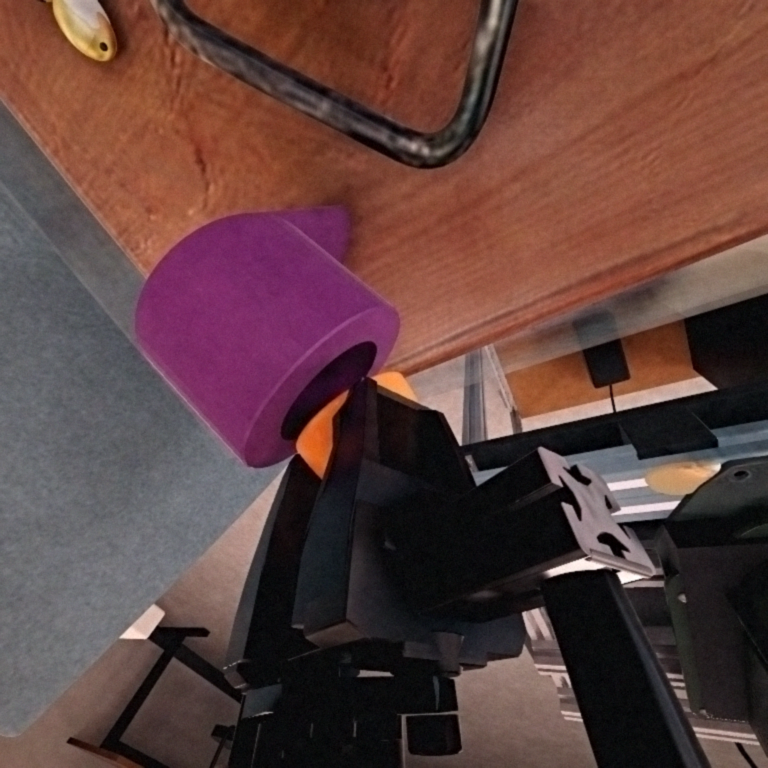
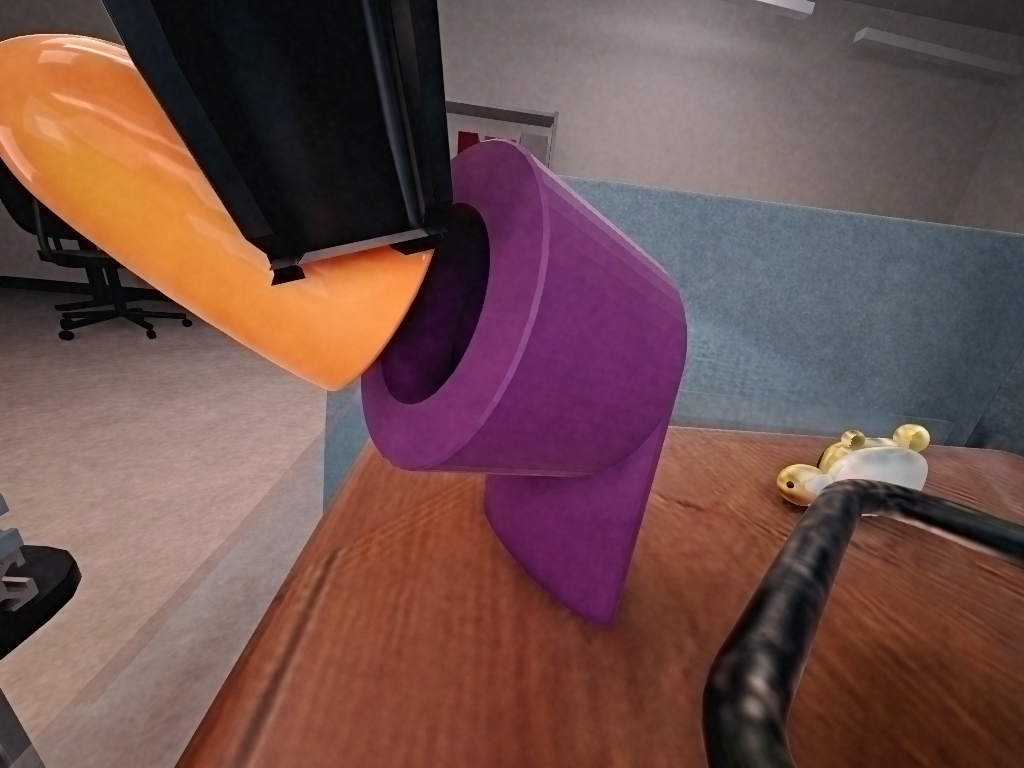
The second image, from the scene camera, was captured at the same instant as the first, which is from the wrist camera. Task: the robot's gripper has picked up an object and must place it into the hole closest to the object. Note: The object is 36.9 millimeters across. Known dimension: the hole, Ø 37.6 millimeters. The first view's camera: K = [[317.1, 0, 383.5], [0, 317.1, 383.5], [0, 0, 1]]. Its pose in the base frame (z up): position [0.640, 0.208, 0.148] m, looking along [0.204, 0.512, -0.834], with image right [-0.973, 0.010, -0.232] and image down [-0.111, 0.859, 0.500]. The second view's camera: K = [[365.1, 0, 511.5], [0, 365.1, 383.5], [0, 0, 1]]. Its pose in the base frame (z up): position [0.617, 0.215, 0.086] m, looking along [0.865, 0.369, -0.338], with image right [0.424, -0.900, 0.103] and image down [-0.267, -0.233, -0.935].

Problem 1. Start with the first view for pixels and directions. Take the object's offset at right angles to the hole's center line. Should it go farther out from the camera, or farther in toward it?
Farther in toward the camera, 3 mm.
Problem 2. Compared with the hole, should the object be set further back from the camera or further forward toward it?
Further forward
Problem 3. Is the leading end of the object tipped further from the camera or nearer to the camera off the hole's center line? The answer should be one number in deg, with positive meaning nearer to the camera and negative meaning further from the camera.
-5
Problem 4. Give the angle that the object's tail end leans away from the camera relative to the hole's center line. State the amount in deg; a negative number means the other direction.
-5
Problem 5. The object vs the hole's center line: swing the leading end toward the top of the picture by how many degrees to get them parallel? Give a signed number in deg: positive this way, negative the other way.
-10
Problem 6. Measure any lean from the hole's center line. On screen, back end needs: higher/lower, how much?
Higher, 10°
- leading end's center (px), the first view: (349, 409)
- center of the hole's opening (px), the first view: (332, 392)
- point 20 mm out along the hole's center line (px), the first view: (382, 439)
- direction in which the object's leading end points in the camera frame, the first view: [-0.59, -0.75, 0.30]
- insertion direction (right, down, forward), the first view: [-0.73, -0.65, 0.20]
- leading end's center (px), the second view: (385, 298)
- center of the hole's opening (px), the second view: (425, 303)
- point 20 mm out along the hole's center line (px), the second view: (305, 259)
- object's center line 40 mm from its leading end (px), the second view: (57, 110)
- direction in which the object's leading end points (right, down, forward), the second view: [0.70, 0.38, 0.61]
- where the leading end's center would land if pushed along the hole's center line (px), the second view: (418, 310)
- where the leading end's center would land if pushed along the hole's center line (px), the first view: (333, 394)
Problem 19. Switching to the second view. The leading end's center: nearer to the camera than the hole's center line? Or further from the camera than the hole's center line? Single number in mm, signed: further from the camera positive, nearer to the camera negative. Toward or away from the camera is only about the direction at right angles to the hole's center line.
+2
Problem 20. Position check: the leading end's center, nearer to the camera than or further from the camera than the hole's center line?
further
